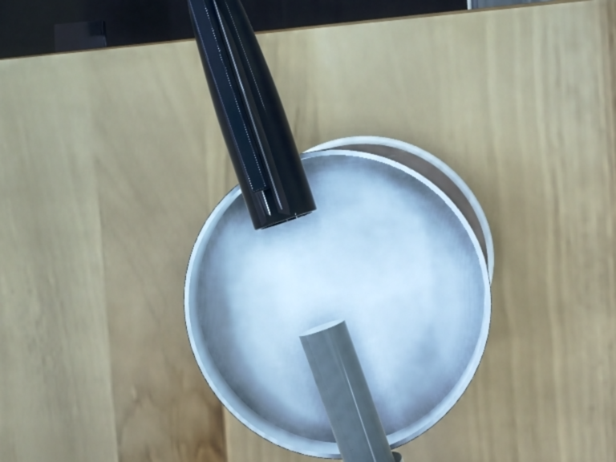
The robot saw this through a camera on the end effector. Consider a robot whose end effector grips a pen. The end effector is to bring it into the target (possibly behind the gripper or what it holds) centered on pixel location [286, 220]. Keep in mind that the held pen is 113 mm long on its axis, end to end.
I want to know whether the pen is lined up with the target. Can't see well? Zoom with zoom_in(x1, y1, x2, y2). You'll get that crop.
zoom_in(100, 92, 470, 462)
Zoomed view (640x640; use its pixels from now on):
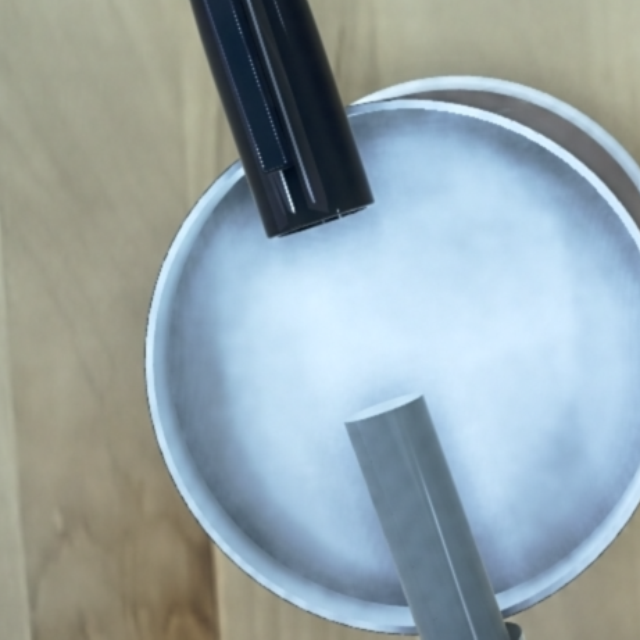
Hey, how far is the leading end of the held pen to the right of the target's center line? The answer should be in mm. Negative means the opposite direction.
-0.1
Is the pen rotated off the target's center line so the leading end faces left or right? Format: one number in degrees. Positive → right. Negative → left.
-1
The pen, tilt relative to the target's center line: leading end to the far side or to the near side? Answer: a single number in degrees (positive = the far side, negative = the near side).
1
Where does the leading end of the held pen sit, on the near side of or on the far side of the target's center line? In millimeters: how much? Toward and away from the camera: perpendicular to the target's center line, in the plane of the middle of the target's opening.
Can't tell exactly from this view: somewhere between 15.0 mm to the near side and 1.0 mm to the far side. I'd look again from closer, or from another side.
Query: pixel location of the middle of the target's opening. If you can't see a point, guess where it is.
(322, 222)
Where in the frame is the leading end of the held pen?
(383, 407)
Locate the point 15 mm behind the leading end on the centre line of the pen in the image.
(430, 541)
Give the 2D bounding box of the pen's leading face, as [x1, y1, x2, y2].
[343, 392, 423, 422]
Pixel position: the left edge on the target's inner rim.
(276, 237)
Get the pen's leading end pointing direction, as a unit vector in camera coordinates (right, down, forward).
[-0.33, -0.94, 0.03]
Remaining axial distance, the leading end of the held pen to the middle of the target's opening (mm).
20.7 mm
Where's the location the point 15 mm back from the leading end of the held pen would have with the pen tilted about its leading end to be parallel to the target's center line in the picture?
(428, 542)
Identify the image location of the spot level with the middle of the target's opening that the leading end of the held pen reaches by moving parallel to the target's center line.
(321, 221)
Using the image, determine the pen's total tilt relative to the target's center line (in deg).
1°
